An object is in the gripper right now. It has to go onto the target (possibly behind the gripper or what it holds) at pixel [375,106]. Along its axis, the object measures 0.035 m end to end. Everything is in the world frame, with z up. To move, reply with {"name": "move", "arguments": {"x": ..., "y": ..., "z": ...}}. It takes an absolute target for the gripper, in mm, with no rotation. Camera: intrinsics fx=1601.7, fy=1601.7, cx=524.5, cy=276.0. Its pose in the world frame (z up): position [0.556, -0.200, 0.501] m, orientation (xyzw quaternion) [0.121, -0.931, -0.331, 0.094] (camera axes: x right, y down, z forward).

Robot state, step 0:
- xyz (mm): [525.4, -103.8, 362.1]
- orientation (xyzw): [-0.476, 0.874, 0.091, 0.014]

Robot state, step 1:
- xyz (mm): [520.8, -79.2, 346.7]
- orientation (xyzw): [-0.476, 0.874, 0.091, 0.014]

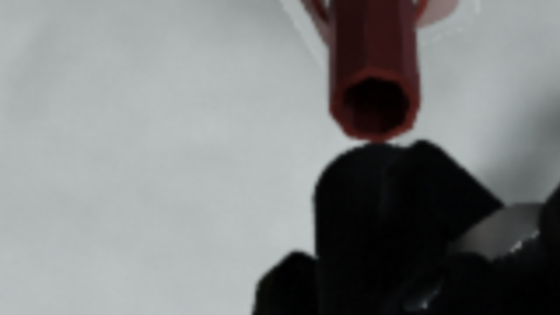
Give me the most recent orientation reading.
[-0.476, 0.874, 0.091, 0.014]
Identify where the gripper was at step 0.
[525.4, -103.8, 362.1]
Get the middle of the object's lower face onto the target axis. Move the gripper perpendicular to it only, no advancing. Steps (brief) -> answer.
Now at [520.8, -79.2, 346.7]
Move by [0.5, -2.7, 0.0]
x: 520.8 + 0.5 = 521.3
y: -79.2 - 2.7 = -81.9
z: 346.7 + 0.0 = 346.7
Answer: {"name": "move", "arguments": {"x": 521.3, "y": -81.9, "z": 346.7}}
